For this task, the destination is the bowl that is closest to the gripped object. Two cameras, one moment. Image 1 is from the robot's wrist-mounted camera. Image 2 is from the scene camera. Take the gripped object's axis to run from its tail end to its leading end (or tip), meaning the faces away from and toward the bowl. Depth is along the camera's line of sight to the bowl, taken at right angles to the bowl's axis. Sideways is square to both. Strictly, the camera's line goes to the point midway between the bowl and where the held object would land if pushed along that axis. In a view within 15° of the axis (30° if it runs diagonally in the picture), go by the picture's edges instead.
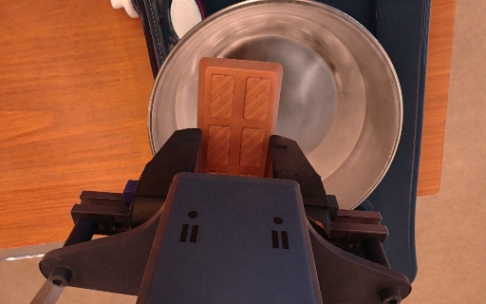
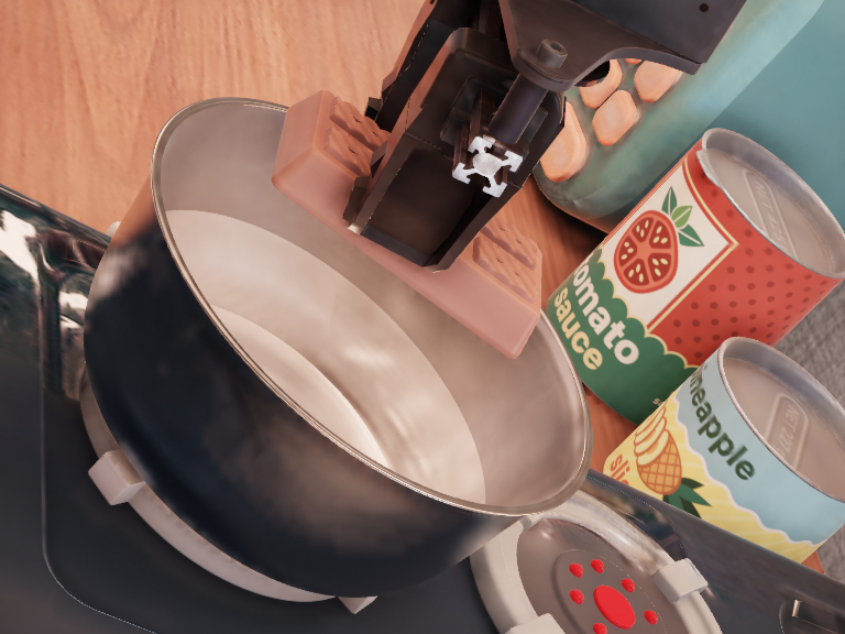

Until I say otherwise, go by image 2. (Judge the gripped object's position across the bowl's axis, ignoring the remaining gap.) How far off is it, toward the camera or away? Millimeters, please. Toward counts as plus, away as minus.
-16.9 mm
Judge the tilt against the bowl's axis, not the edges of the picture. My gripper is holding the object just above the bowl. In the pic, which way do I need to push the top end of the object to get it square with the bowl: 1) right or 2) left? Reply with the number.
2
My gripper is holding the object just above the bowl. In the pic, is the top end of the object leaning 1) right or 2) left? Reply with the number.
1
